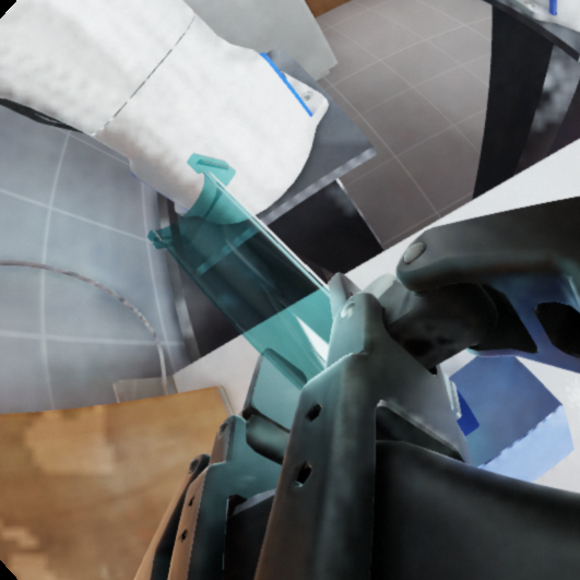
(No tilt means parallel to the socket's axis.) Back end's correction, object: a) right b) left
a

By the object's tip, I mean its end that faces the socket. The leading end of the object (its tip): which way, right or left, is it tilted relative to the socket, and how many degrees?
Right, 1.8°

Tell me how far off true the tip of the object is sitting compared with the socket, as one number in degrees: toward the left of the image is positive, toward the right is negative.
-1.8°

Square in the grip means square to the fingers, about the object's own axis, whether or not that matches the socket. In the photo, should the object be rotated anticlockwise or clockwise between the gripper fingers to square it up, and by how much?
It should be rotated 8.6° anticlockwise between the fingers.

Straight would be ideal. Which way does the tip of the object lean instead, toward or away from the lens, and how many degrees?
Toward the lens, 15.4°

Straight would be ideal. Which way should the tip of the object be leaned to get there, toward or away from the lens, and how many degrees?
Away from the lens, 15.4°

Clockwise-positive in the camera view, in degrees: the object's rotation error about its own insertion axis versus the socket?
8.5°

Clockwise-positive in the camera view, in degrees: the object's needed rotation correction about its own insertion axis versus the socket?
-8.5°

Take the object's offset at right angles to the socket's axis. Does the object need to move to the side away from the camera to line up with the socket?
Yes

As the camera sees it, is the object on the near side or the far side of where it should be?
the near side

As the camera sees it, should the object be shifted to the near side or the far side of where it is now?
the far side
